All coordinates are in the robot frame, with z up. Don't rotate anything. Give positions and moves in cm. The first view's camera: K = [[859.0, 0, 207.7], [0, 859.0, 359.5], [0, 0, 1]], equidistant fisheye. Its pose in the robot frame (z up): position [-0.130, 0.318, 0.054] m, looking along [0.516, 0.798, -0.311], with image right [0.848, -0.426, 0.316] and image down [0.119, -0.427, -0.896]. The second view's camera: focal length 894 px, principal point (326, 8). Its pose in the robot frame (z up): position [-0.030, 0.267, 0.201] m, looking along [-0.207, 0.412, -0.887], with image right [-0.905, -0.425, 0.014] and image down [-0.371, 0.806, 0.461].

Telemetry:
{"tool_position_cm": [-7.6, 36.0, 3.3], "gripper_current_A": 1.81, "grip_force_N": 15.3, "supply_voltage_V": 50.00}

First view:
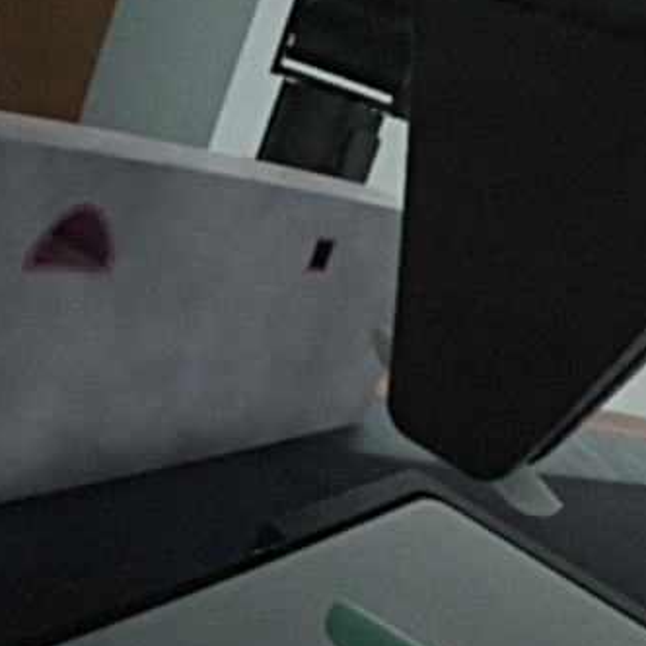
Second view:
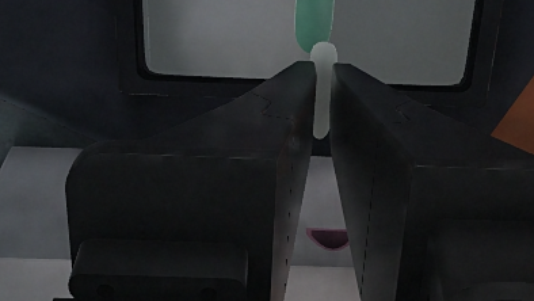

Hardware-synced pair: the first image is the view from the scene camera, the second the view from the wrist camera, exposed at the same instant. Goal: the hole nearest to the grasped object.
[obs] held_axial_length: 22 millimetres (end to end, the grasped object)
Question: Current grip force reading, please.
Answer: 15.3 N

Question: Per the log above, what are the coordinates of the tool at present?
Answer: [-7.6, 36.0, 3.3]

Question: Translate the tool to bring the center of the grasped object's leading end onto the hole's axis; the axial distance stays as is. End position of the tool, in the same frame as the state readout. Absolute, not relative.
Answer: [-8.1, 35.8, 2.8]
